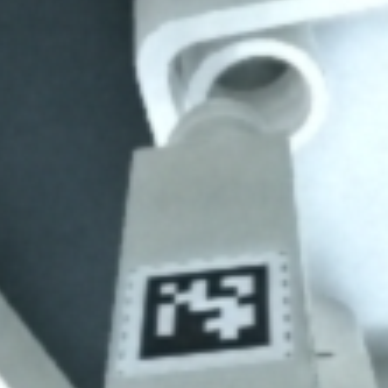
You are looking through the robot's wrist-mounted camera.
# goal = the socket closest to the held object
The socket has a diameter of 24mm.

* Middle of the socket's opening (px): (259, 103)
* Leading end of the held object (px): (221, 136)
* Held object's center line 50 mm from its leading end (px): (222, 278)
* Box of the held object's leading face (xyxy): [175, 96, 267, 175]
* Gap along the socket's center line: 12.6 mm
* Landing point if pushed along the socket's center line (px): (217, 106)
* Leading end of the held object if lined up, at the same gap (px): (264, 134)
